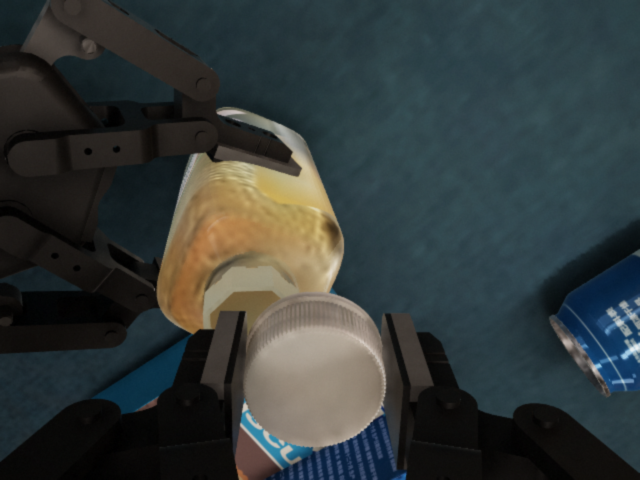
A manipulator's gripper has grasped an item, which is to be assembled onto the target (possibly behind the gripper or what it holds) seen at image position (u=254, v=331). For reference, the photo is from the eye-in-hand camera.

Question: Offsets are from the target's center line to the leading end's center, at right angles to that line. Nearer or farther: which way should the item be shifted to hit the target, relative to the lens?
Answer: Farther

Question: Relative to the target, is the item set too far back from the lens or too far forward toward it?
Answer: Too far forward toward the lens, 2 mm.

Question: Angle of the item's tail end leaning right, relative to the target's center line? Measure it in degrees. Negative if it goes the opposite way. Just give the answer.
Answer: -5

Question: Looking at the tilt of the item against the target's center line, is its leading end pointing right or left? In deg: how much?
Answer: 5 deg right

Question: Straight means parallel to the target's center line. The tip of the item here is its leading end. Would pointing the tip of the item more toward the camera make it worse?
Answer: No

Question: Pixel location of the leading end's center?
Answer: [313, 353]

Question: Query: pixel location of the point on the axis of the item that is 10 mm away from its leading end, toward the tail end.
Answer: [314, 373]

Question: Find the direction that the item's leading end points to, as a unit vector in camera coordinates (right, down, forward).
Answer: [-0.03, -0.36, 0.93]

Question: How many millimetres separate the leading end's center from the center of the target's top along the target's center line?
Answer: 20 mm

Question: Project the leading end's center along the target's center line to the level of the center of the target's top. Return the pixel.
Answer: [306, 317]

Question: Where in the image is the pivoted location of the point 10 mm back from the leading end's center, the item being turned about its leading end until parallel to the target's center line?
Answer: [318, 373]
